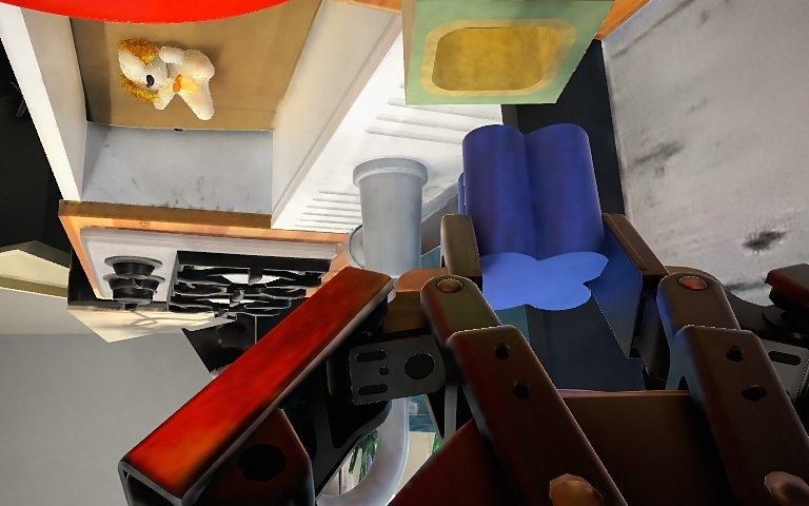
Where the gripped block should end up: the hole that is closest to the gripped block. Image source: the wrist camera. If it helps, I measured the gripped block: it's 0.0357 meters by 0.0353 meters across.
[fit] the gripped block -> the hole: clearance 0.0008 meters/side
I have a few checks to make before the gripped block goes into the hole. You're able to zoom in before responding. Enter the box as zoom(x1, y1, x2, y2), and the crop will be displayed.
zoom(290, 0, 790, 500)
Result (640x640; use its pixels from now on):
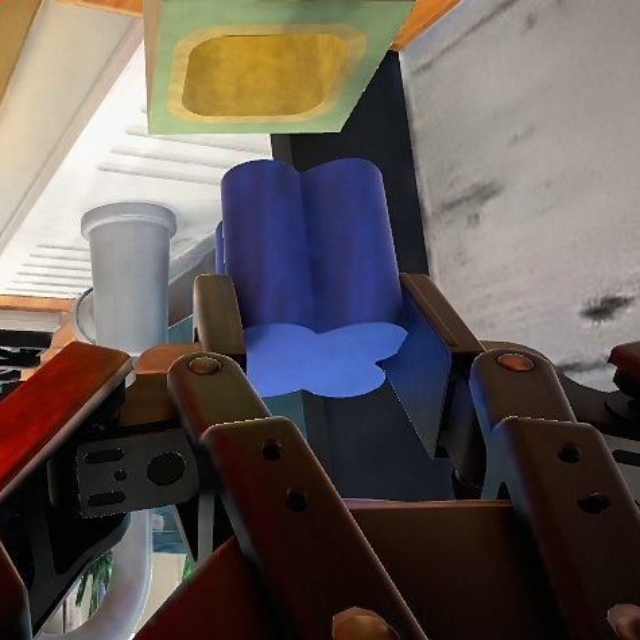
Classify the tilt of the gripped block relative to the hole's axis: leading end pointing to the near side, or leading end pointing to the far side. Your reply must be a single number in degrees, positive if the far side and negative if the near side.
15
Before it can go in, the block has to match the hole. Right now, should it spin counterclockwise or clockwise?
clockwise
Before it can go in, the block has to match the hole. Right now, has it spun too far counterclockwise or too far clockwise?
counterclockwise
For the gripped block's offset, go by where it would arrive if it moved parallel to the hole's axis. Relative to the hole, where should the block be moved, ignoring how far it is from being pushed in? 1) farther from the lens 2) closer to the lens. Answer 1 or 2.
1
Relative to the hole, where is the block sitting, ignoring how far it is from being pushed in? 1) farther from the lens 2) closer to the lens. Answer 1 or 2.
2
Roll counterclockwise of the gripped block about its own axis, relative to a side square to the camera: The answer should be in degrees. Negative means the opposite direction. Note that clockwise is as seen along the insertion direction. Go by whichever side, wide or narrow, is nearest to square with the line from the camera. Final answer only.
-12
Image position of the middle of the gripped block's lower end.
[294, 208]
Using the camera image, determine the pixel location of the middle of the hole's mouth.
[260, 79]
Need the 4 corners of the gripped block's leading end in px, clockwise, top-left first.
[222, 158], [390, 157], [354, 251], [212, 252]
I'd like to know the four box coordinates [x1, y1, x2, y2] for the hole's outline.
[178, 33, 358, 116]
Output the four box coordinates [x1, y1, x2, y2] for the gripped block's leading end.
[212, 157, 390, 252]
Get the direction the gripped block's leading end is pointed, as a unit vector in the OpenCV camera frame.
[0.00, -0.88, 0.48]
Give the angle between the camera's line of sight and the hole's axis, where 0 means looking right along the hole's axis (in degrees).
60°
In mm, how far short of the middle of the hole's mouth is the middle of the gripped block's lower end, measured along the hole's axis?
35 mm
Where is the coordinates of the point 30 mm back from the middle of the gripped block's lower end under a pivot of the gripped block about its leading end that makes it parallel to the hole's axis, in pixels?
[304, 336]
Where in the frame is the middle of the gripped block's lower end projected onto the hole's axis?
[271, 214]
